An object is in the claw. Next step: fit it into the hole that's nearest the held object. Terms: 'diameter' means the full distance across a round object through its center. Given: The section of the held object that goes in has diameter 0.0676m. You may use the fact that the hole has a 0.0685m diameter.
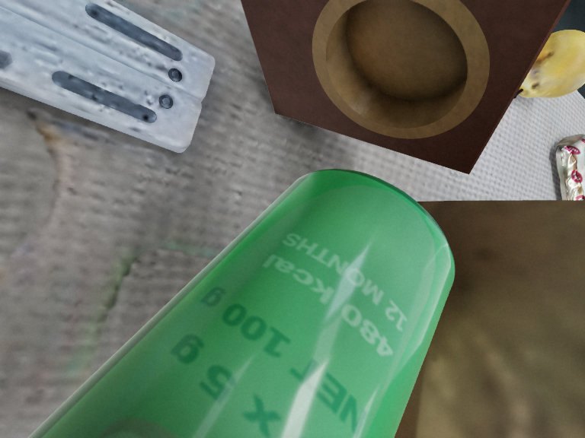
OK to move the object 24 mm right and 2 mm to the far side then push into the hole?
No. That move goes the wrong way. Tilt the object's back end 7 degrees right and 17 degrees to the far side, pivoting on its leading end. Shift the object 24 mm left and 2 mm to the far side. Then slide it straight in.
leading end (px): (360, 241)
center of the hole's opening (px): (389, 74)
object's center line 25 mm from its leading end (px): (326, 290)
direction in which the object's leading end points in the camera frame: [0.57, -0.61, 0.55]
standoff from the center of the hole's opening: 83 mm
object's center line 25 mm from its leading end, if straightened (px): (329, 299)
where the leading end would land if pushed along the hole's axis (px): (437, 93)
